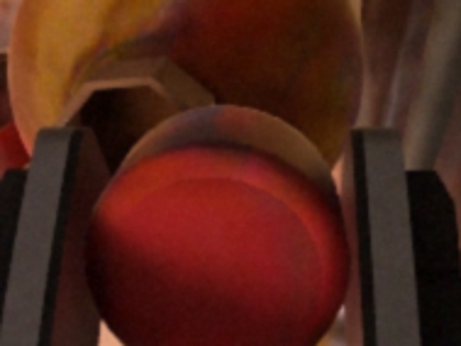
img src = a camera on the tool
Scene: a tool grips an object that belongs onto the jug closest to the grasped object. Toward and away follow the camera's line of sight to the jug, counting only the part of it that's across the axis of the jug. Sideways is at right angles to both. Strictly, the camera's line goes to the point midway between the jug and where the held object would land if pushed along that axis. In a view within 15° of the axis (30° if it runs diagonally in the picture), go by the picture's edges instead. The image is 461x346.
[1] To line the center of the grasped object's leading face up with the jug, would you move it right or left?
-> left
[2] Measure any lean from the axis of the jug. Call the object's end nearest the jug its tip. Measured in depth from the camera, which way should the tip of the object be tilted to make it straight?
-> Toward the camera
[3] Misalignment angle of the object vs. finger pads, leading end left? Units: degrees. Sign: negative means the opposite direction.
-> 1
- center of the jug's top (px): [128, 158]
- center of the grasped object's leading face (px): [225, 215]
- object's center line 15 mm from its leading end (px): [218, 256]
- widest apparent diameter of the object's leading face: 227 px
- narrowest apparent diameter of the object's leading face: 209 px
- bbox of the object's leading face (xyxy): [113, 104, 339, 314]
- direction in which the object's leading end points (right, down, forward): [-0.02, -0.30, 0.95]
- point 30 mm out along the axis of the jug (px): [84, 232]
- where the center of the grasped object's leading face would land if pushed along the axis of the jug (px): [231, 185]
